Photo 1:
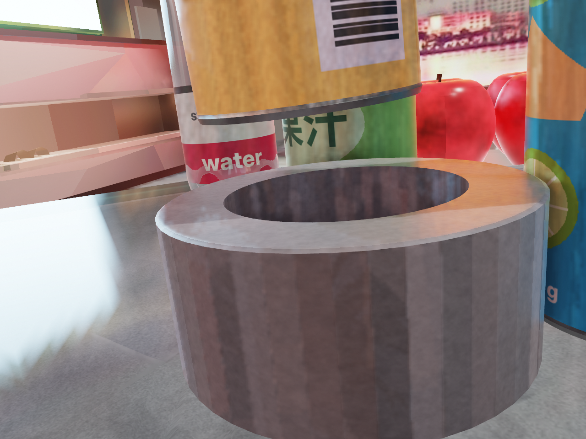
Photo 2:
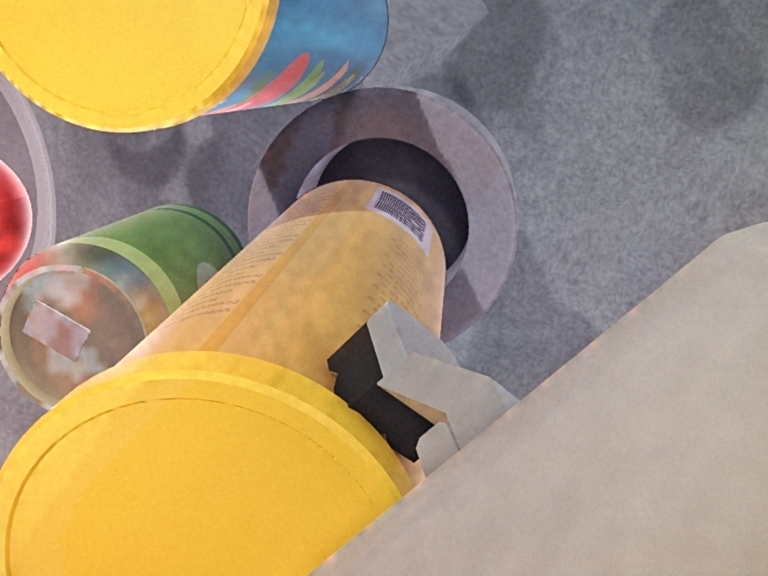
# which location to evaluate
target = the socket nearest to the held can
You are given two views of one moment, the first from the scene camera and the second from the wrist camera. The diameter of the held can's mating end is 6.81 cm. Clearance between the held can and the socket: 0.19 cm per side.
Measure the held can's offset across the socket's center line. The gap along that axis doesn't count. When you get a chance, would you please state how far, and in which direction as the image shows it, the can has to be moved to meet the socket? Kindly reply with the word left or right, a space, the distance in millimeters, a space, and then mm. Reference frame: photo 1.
right 8.3 mm
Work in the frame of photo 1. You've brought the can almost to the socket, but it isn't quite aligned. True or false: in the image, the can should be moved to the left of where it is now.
False
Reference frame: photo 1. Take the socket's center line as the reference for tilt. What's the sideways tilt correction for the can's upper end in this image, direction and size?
Right, 3°
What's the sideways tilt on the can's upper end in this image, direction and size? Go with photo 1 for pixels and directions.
Left, 3°
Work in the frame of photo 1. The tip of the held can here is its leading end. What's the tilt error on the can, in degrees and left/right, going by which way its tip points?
3° right
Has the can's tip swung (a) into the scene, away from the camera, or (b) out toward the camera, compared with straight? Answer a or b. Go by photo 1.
a
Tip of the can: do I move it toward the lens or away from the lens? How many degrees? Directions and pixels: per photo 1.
Toward the lens, 2°
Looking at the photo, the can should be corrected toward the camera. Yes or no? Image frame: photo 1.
Yes
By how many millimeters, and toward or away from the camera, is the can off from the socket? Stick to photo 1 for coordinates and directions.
9.1 mm away from the camera.
